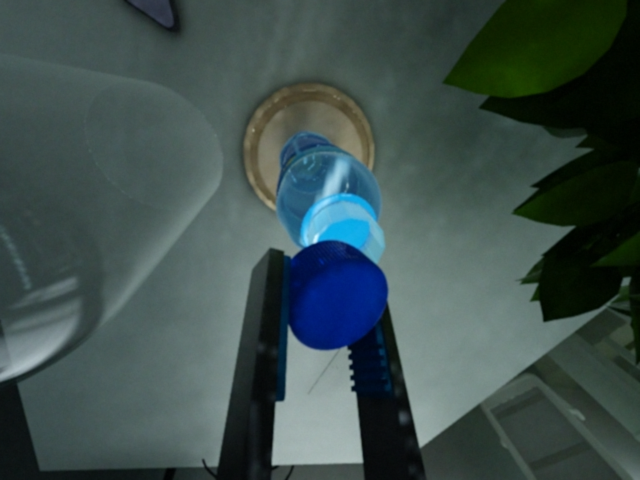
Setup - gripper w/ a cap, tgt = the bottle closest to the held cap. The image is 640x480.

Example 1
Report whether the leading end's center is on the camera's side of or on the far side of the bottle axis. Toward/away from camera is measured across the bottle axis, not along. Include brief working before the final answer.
Leading end at [323, 281], bottle at [348, 250]
Gap along the axis ≈ 9.8 mm
Pushed straight on, it lands at [320, 267]
Its miss has a component of 7.8 px away from the camera
Scale that way ≈ 1.69 px/mm
Offset = 7.8 / 1.69 = 4.6 mm
=> Far side

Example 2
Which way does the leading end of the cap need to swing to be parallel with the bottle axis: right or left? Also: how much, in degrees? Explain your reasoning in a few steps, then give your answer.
Leading end at [323, 281]
20 mm back along its center line: [344, 309]
If it were straight, that would be at [331, 316]
The difference has a component of 13.8 px right
At about 2.69 px/mm, that's 13.8 / 2.69 = 5.1 mm
Its back end leans asin(5.1 / 20) = 15° that way, so its leading end points left
=> 15° right

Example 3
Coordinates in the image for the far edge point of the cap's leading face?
[335, 311]

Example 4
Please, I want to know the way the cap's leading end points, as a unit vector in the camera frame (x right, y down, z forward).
[-0.37, -0.37, 0.85]

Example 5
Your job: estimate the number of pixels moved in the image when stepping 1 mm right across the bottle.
2.1

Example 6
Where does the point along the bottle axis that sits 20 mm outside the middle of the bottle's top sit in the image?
[360, 277]

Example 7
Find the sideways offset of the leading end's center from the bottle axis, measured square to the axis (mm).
16.0
